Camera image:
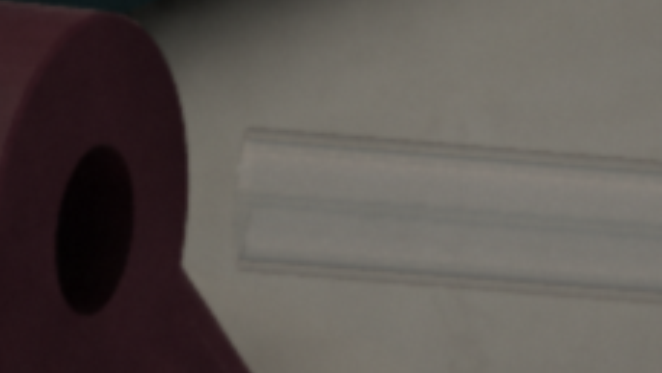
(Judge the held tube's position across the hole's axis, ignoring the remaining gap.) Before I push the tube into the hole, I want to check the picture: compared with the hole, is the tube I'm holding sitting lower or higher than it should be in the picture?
higher
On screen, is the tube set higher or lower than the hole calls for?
higher
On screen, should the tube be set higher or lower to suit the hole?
lower
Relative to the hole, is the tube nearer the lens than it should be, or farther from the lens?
Farther
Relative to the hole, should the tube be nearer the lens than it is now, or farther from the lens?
Nearer
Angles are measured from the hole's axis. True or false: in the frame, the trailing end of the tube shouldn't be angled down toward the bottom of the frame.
False
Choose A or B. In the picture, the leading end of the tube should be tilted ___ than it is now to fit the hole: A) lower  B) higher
B
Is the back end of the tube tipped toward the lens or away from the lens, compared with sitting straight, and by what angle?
Away from the lens, 17.0°
